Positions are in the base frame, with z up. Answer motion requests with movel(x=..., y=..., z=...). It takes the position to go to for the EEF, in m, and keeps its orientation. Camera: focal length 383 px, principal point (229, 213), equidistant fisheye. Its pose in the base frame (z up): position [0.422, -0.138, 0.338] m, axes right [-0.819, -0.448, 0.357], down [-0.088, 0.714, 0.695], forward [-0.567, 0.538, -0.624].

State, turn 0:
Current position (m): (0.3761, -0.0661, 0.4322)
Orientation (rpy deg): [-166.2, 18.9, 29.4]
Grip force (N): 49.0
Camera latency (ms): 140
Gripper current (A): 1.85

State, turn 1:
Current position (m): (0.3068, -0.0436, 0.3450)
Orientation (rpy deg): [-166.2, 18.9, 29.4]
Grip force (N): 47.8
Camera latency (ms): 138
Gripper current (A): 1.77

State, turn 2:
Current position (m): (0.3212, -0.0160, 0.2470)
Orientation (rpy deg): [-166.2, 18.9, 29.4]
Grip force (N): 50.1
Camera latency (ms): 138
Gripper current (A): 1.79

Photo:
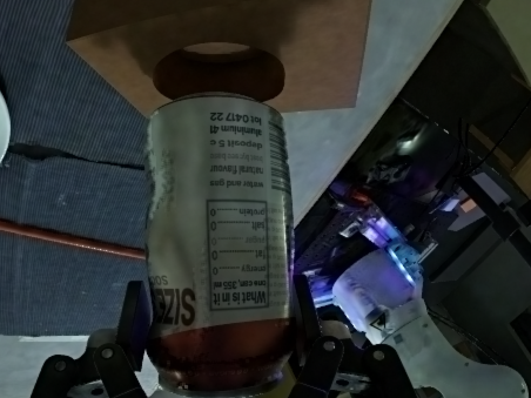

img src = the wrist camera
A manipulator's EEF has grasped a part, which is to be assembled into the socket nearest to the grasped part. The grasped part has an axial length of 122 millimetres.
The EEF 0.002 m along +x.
movel(x=0.3232, y=-0.0160, z=0.2470)
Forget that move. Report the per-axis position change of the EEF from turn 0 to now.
(-0.0549, 0.0501, -0.1852)
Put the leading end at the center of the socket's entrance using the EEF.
movel(x=0.3160, y=-0.0258, z=0.2251)
